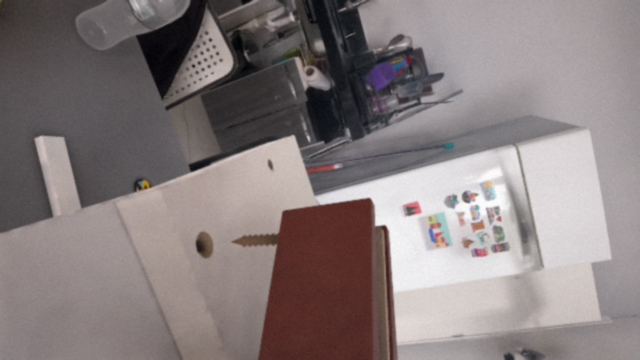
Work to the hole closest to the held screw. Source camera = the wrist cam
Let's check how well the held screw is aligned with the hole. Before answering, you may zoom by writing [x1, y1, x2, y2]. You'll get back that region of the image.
[170, 180, 290, 300]
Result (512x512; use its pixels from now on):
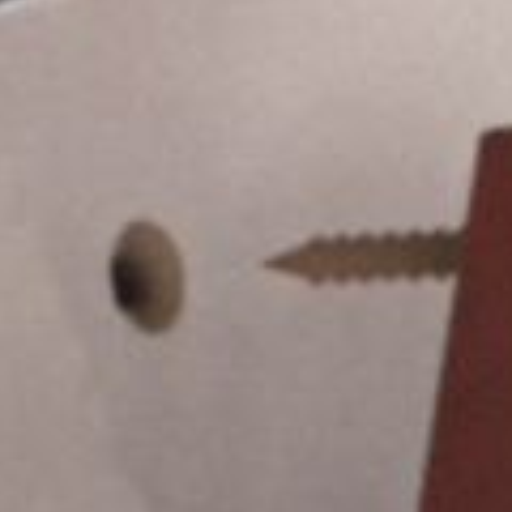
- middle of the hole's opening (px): (148, 277)
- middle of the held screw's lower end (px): (257, 264)
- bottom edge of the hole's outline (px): (158, 326)
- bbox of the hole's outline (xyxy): [116, 228, 179, 326]
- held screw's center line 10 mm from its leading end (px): (388, 257)
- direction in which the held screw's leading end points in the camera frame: [-0.94, 0.10, 0.32]
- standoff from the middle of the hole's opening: 5.8 mm
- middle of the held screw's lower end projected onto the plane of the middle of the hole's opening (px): (185, 280)
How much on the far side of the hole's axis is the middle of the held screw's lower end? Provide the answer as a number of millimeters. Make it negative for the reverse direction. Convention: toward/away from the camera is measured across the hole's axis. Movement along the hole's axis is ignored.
3.8
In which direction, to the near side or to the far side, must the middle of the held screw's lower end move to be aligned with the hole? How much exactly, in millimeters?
near side, 3.8 mm
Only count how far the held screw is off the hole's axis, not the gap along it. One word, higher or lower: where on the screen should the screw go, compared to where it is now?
higher
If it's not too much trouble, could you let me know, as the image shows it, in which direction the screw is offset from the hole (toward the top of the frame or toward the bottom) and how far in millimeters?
Toward the bottom of the frame, 0.8 mm
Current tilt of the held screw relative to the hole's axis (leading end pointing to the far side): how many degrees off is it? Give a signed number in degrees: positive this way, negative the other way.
1
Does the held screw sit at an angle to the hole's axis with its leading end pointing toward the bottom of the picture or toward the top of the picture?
up
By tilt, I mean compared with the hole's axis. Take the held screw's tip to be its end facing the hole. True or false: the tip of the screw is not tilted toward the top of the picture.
False
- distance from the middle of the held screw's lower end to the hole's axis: 3.9 mm
